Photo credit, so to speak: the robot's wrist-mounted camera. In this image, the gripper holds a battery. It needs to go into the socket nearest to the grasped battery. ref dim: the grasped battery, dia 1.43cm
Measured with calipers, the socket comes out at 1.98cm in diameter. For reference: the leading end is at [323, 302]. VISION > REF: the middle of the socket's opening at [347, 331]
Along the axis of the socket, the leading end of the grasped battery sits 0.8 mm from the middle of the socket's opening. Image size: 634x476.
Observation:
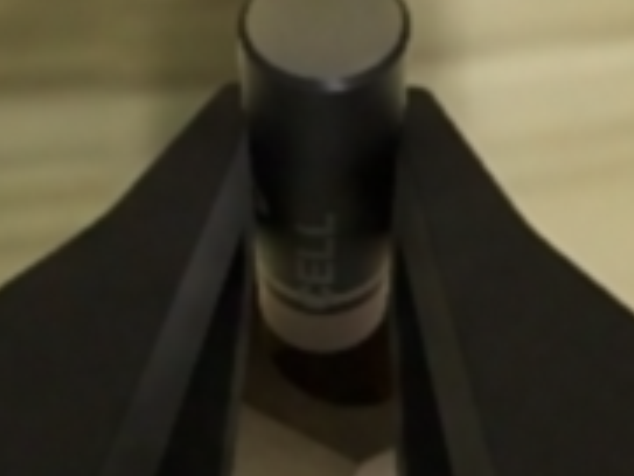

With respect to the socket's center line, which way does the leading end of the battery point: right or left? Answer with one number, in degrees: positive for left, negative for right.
-9.5

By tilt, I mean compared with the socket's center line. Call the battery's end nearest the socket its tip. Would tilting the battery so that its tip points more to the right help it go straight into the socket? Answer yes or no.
no

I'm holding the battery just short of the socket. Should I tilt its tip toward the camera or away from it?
Toward the camera.

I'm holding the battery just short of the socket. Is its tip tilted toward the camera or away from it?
Away from the camera.

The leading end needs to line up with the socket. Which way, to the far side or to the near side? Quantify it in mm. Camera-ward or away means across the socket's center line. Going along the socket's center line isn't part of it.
near side, 1.9 mm

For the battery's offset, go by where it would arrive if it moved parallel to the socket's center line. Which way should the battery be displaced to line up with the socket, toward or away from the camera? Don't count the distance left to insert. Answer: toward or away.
toward

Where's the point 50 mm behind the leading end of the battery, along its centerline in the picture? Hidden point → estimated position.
[324, 21]

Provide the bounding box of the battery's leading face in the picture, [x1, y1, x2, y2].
[262, 251, 383, 356]

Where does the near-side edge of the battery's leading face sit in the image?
[302, 353]

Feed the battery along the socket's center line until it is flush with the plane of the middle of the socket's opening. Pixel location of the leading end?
[321, 306]

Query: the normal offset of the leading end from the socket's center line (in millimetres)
4.3 mm
